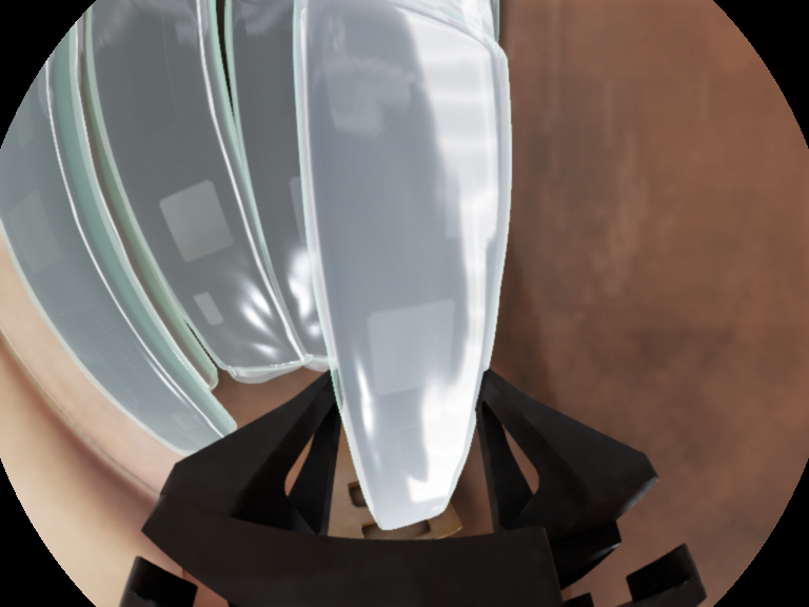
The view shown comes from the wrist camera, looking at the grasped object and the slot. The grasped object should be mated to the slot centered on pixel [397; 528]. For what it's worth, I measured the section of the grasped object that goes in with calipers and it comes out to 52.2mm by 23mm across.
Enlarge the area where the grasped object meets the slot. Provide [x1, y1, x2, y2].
[310, 310, 590, 590]
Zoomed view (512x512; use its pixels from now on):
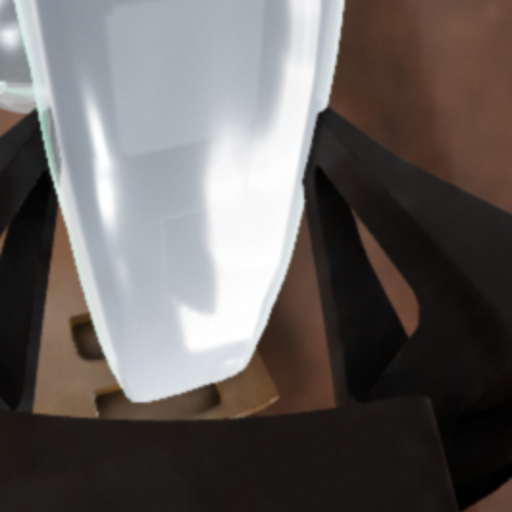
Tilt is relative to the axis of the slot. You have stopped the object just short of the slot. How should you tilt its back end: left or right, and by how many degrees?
Right, 4°
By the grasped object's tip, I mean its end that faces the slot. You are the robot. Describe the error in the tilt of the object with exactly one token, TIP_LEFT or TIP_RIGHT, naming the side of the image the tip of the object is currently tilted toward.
TIP_RIGHT
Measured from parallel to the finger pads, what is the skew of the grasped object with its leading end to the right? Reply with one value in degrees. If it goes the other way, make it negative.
1
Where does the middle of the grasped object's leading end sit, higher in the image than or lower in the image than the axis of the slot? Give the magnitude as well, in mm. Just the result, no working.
11 mm higher
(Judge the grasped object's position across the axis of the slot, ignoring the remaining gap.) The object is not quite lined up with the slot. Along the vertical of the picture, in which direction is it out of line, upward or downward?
Upward
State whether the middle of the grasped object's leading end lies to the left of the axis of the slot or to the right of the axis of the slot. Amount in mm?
9 mm right
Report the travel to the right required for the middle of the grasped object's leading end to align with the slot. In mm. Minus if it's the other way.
-9
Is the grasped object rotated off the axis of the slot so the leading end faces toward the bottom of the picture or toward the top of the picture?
down
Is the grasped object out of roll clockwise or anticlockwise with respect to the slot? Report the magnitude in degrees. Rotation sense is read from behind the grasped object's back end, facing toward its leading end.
1° clockwise
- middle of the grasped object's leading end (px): (183, 367)
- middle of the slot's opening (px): (159, 399)
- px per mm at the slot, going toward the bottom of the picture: 2.2
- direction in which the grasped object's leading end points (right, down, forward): [0.02, 0.87, 0.49]
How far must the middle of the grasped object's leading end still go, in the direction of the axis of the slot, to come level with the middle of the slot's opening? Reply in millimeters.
Can't tell exactly when looking along the axis: probably 10 to 36 mm. A side view would settle it.
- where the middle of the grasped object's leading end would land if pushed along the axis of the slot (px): (180, 375)
